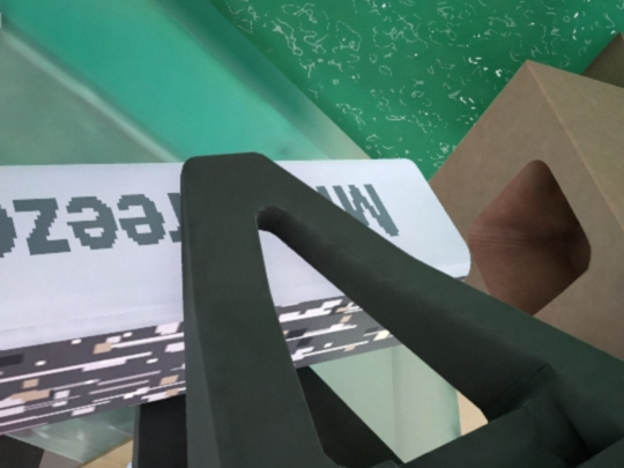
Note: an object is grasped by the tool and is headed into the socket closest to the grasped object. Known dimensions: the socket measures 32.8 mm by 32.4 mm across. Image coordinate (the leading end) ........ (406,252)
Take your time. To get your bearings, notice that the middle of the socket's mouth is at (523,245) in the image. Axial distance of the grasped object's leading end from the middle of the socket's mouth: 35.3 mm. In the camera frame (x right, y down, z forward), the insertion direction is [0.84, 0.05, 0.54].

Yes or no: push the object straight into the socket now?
No. Tilt the object's rear end 9° toward the top of the picture and 4° to the far side, pivoting on its leading end. Twist it 3° clockwise, as seen from its rear end. Shift the object 3.9 mm toward the top of the picture and 0.6 mm to the far side. Then guide it straight in.
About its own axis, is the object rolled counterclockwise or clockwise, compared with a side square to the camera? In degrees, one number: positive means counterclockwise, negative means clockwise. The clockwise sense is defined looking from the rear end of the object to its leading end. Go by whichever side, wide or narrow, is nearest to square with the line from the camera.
34
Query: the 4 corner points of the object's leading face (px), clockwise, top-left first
(406,148), (480,265), (406,351), (348,242)
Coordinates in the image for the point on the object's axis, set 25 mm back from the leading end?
(305,265)
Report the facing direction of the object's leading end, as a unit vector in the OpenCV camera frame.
[0.81, -0.11, 0.58]
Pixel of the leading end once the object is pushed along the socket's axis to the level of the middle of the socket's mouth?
(524,261)
